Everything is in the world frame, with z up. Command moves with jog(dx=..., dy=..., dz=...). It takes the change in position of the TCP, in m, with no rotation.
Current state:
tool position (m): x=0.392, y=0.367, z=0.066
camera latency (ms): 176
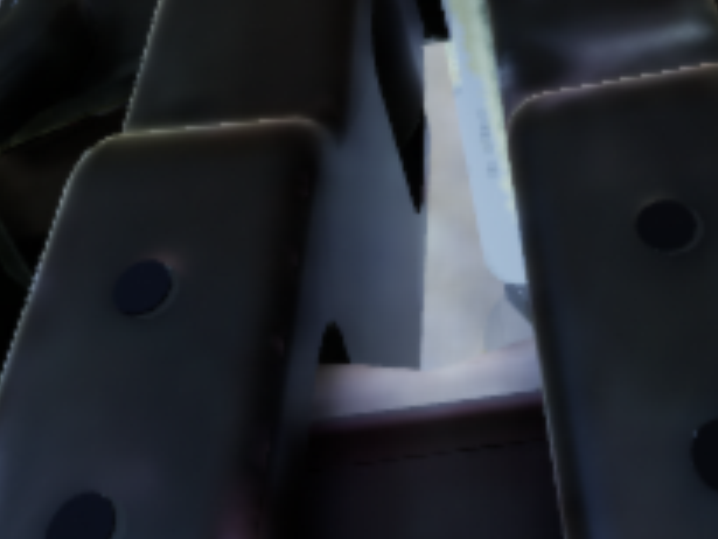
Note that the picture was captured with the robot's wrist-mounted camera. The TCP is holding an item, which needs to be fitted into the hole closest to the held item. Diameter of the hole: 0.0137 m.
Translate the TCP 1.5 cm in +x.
jog(dx=0.015, dy=0.000, dz=0.000)
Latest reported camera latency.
176 ms
